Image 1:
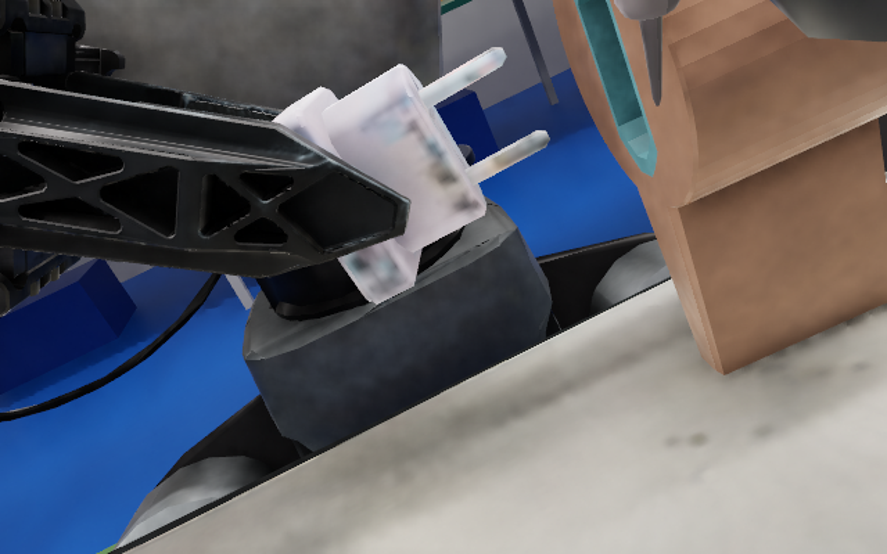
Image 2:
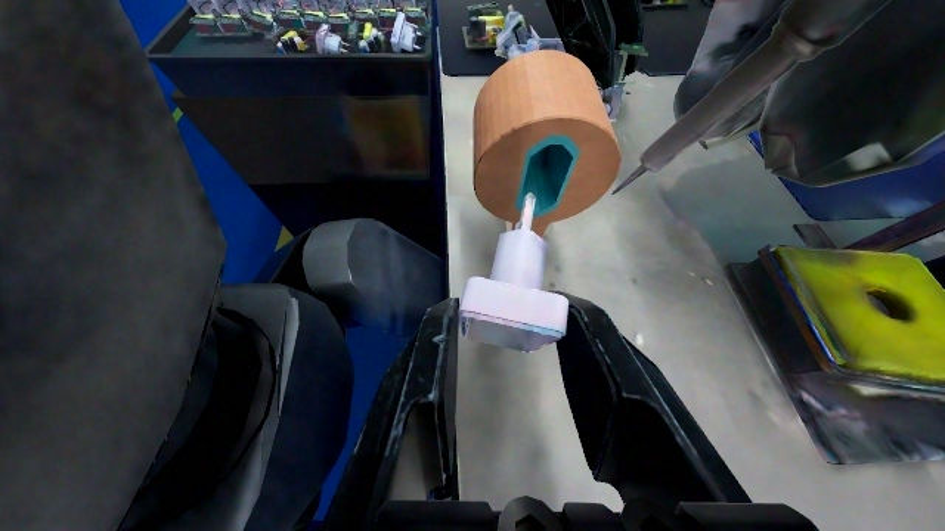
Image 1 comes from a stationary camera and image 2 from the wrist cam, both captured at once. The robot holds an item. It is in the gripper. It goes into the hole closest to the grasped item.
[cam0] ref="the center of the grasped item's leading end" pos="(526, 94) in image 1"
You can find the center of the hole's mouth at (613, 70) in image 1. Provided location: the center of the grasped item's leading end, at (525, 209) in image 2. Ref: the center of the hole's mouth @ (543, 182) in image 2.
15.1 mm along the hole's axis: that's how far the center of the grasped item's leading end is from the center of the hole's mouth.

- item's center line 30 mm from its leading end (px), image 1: (400, 165)
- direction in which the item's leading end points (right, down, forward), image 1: [0.86, -0.43, -0.27]
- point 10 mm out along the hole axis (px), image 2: (546, 201)
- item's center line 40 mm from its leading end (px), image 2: (506, 311)
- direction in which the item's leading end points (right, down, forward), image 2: [0.22, -0.90, 0.37]
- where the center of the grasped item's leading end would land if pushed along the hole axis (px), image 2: (522, 180)
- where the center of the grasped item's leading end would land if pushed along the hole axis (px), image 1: (595, 62)
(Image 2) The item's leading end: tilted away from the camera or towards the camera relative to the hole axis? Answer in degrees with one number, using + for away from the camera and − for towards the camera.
-3
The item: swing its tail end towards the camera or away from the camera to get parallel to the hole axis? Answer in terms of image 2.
towards
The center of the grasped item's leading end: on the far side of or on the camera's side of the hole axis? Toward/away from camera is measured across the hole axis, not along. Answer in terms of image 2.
camera's side
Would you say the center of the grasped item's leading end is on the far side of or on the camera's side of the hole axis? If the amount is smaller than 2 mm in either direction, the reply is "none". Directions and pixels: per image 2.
camera's side
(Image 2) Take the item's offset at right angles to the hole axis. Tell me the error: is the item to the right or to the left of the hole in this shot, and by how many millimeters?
To the left, 8.4 millimeters
